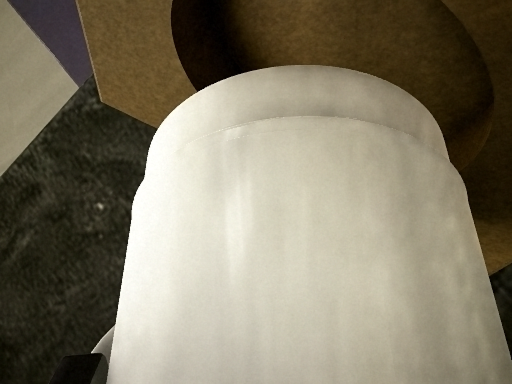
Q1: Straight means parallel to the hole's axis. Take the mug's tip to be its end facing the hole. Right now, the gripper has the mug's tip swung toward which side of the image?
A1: Left
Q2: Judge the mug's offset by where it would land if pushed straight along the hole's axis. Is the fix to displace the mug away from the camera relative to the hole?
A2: No
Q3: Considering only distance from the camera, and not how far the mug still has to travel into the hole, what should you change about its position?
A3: Move it closer to the camera
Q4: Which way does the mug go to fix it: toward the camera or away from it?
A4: Toward the camera, 10.8 mm.
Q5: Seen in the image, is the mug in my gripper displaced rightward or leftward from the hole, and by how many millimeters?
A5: Rightward, 4.1 mm
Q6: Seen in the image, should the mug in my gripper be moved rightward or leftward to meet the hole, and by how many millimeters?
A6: Leftward, 4.1 mm
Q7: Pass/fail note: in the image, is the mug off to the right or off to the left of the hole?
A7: Off to the right
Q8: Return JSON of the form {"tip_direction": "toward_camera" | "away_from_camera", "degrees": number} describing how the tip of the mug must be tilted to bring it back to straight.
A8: {"tip_direction": "toward_camera", "degrees": 12}
